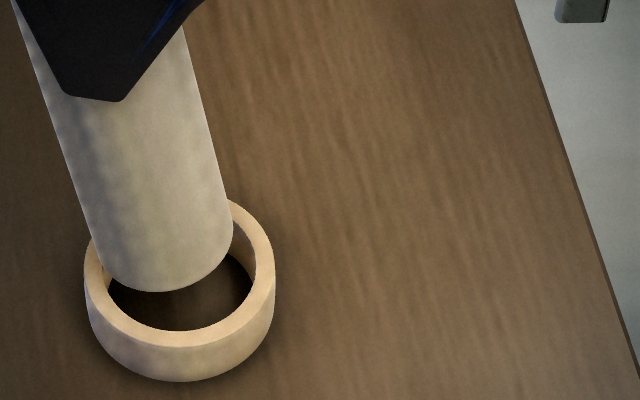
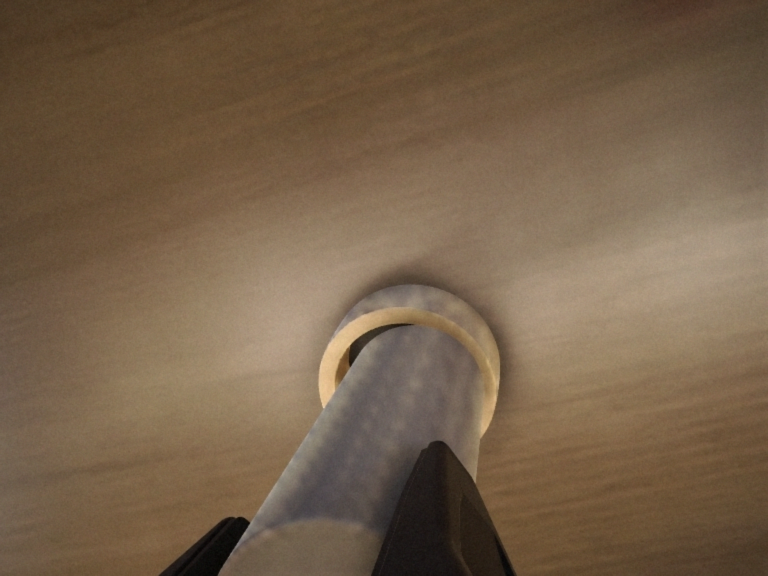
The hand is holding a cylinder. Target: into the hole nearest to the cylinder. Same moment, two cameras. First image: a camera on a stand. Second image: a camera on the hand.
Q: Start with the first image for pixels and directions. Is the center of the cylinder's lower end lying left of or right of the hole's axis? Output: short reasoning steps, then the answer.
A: Leading end at [165, 237], hole at [179, 265]
Gap along the axis ≈ 5.2 mm
Pushed straight in, it lands at [166, 251]
Its miss has a component of 12.3 px left
Scale that way ≈ 4.71 px/mm
Offset = 12.3 / 4.71 = 2.6 mm
Final answer: Left

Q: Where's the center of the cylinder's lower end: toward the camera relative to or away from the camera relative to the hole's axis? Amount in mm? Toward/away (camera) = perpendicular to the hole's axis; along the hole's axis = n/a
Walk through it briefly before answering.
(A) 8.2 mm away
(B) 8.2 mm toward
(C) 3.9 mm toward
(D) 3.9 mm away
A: The first image: leading end at [165, 237], hole at [179, 265]
The second image: leading end at [416, 389], hole at [405, 391]
Let g be the gap along the axis, d the offset away from the first image's camera, and s the offset to the right in the first image
s ≈ -2.6 mm
In the first image it looks 6.1 mm out along the axis: 0.55 g + 0.83 d = 6.1
In the second image it looks -1.1 mm out along the axis: 0.48 g - 0.41 d + 0.77 s = -1.1
Solving: g = 5.2 mm, d = 3.9 mm
Final answer: D

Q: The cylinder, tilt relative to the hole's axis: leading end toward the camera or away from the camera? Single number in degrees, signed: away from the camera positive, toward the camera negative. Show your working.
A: Leading end at [165, 237]
30 mm back along its center line: [139, 147]
If it were straight, that would be at [160, 153]
The difference has a component of 7.9 px away from the camera
At about 4.01 px/mm, that's 7.9 / 4.01 = 2.0 mm
Its rear end leans asin(2.0 / 30) = 4° that way, so its leading end points toward the camera
Final answer: -4

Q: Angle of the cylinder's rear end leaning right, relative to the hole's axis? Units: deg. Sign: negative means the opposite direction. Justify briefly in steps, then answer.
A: Leading end at [165, 237]
30 mm back along its center line: [139, 147]
If it were straight, that would be at [160, 153]
The difference has a component of 20.8 px left
At about 5.0 px/mm, that's 20.8 / 5.0 = 4.2 mm
Its rear end leans asin(4.2 / 30) = 8° that way, so its leading end points right
Final answer: -8
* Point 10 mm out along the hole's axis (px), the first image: [177, 238]
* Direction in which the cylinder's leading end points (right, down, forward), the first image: [0.12, 0.61, 0.78]
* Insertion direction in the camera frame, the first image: [-0.02, 0.58, 0.82]
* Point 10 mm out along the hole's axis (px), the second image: [398, 412]
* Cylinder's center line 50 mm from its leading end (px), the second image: [383, 489]
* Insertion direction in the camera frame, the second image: [0.18, -0.35, 0.92]
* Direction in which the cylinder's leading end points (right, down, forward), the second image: [0.14, -0.20, 0.97]
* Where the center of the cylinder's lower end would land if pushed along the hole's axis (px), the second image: [419, 378]
